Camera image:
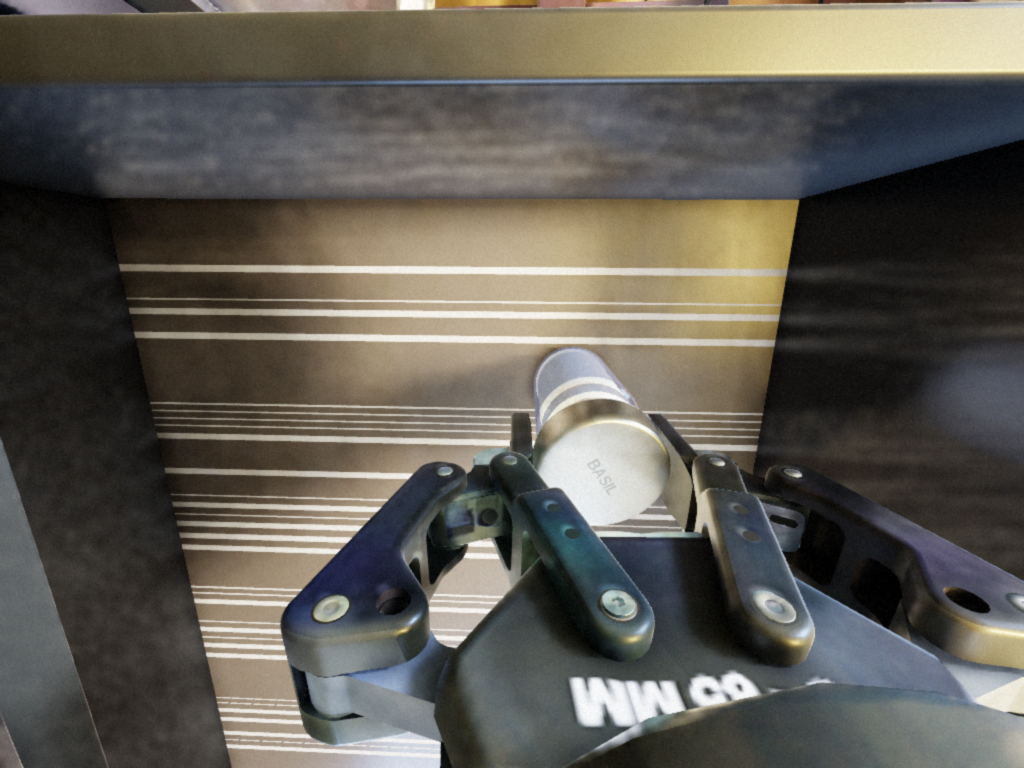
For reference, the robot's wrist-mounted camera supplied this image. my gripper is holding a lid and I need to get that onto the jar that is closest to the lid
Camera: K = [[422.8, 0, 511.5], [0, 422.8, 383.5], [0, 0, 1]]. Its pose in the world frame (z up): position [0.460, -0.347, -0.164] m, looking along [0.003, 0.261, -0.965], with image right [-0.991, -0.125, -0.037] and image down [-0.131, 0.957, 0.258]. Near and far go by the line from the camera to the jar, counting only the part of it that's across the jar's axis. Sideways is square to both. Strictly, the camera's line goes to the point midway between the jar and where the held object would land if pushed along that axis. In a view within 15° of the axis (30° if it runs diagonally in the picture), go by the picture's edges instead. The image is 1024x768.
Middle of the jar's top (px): [589, 429]
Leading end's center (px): [595, 452]
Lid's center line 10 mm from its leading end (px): [600, 469]
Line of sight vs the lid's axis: 38°
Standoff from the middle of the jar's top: 24 mm
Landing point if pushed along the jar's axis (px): [586, 427]

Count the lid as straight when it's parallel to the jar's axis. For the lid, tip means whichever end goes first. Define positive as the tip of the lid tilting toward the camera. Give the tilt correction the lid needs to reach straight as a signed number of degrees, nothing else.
-13

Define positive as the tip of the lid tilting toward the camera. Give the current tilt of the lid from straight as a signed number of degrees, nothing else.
13

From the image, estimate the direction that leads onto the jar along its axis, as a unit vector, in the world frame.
[0.00, 0.00, -1.00]

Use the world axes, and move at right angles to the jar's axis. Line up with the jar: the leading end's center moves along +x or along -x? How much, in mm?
-x, 1 mm

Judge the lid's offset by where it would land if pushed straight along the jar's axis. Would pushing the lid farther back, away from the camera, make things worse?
No

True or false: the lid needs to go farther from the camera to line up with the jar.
True

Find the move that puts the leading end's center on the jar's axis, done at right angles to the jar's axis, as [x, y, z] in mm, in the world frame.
[-1.3, 0.6, 0.0]
